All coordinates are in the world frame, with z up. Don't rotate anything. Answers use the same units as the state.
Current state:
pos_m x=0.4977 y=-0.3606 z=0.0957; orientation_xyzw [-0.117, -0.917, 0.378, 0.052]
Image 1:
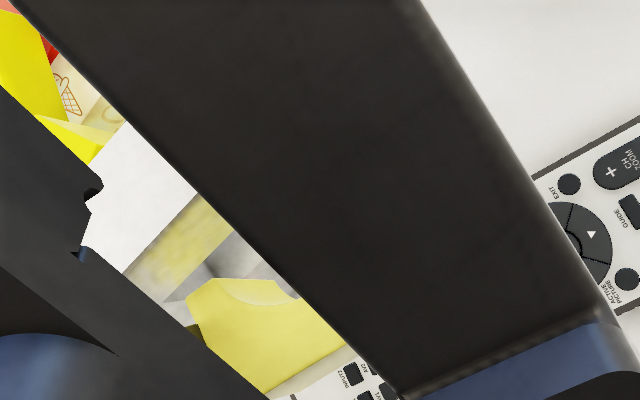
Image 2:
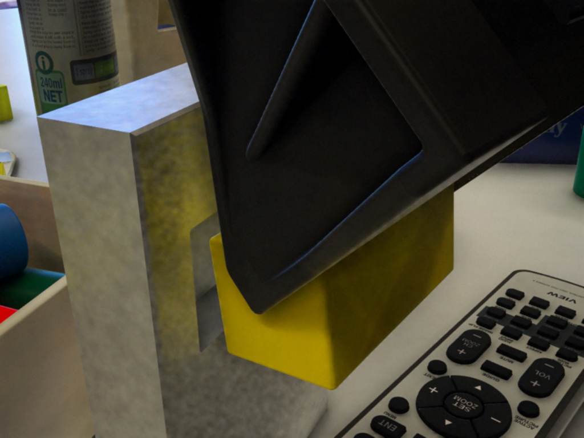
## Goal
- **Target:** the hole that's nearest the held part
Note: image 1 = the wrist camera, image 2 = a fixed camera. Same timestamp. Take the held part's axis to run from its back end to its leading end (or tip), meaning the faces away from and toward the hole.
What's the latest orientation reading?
[-0.117, -0.917, 0.378, 0.052]

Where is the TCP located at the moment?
x=0.4977 y=-0.3606 z=0.0957
